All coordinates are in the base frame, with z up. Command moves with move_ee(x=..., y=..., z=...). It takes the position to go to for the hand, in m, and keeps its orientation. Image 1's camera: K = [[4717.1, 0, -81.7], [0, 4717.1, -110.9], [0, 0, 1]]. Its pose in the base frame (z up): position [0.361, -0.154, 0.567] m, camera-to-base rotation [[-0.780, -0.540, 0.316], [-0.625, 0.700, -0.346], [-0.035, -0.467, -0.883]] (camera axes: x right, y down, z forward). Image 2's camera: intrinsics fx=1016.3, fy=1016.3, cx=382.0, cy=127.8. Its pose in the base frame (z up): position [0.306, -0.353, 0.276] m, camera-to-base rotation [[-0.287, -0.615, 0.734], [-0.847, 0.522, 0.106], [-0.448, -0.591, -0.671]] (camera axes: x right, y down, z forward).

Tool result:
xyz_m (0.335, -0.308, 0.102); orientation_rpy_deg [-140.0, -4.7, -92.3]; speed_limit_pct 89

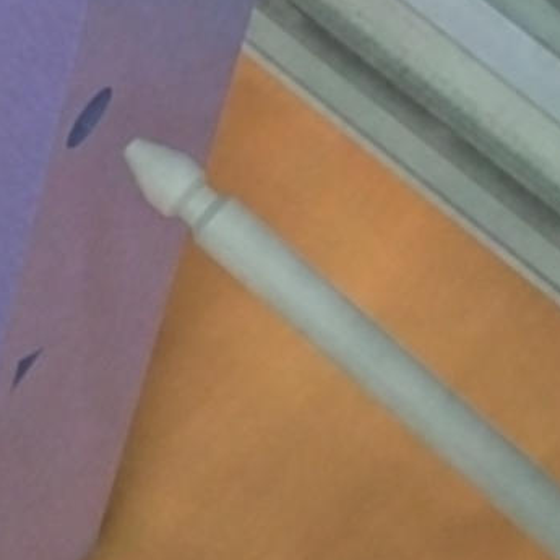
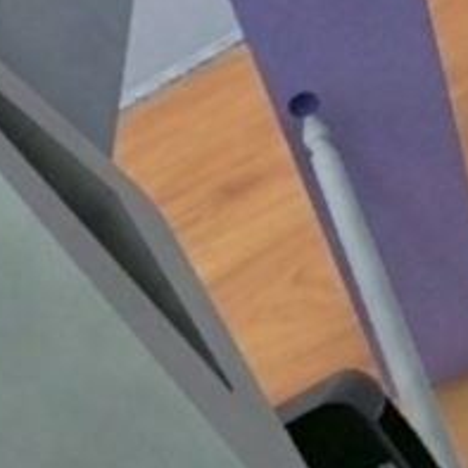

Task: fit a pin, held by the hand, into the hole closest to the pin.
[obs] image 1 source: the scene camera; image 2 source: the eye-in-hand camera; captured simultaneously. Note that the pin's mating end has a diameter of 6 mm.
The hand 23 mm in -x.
move_ee(x=0.312, y=-0.308, z=0.102)
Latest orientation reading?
[-140.0, -4.7, -92.3]
